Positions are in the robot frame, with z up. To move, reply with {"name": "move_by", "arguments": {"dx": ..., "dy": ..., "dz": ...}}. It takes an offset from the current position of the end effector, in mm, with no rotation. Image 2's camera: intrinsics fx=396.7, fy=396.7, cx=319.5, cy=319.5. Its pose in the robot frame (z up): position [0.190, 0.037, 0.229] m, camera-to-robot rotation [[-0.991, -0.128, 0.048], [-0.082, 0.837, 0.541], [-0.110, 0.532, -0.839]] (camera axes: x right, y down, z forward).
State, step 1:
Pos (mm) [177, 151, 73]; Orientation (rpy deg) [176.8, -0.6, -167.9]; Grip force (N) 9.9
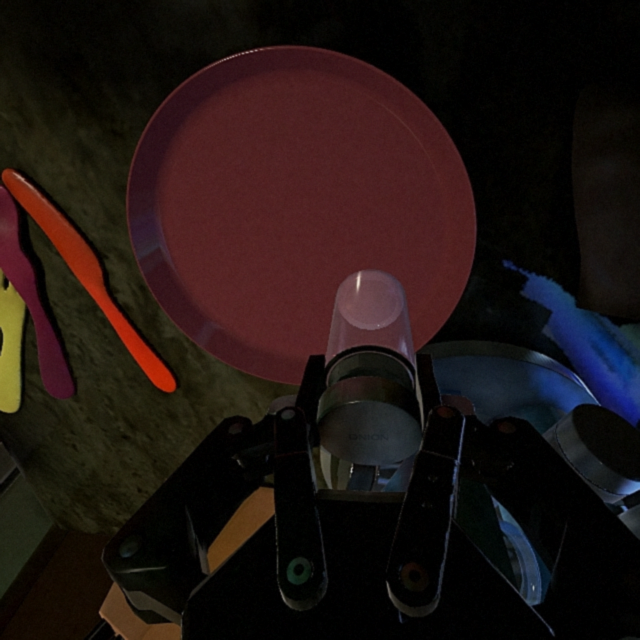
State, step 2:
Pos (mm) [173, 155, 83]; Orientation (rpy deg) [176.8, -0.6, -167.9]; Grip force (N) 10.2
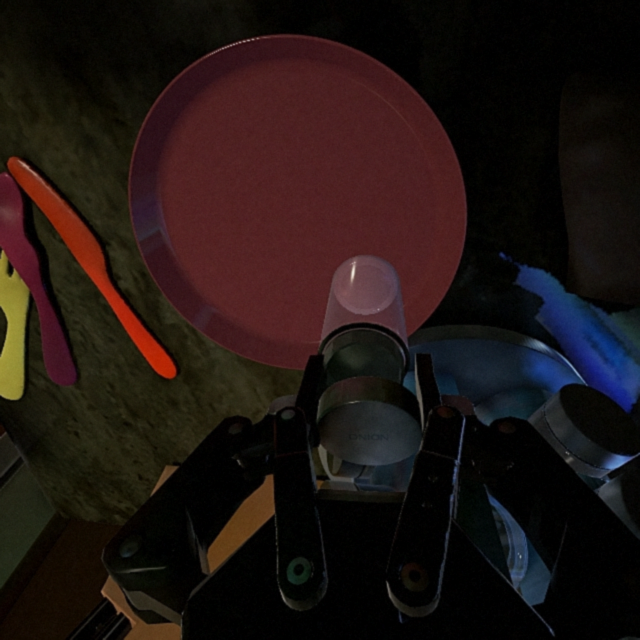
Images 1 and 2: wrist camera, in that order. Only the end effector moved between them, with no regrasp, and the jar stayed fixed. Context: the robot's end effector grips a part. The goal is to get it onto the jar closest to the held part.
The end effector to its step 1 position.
{"name": "move_by", "arguments": {"dx": 4, "dy": -4, "dz": -10}}
